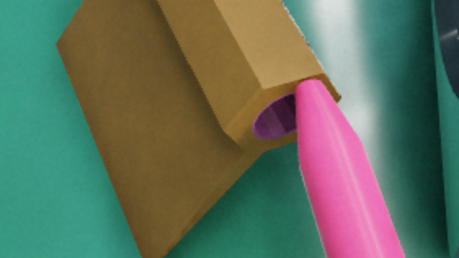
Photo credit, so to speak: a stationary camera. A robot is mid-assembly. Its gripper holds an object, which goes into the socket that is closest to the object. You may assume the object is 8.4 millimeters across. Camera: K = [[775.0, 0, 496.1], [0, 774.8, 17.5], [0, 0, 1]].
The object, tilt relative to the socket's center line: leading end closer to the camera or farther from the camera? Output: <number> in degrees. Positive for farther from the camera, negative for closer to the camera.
8
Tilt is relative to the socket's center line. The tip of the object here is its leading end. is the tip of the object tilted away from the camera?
yes
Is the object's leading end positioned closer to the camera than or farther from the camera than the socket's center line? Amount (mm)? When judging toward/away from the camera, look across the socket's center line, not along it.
closer, 4.7 mm
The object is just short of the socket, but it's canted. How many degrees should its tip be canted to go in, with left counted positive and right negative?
+9°
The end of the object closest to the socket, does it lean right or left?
It leans right.
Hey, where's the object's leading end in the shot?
[309, 89]
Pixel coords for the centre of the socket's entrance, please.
[286, 115]
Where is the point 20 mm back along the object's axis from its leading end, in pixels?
[349, 211]
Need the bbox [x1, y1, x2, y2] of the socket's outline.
[254, 92, 317, 136]
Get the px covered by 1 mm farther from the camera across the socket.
3.6
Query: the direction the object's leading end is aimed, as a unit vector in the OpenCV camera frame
[-0.40, -0.68, 0.62]
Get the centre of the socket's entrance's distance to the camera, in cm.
11.4 cm
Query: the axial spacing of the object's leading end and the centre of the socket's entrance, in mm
1.0 mm
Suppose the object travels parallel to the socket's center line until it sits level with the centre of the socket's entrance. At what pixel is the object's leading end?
[305, 83]
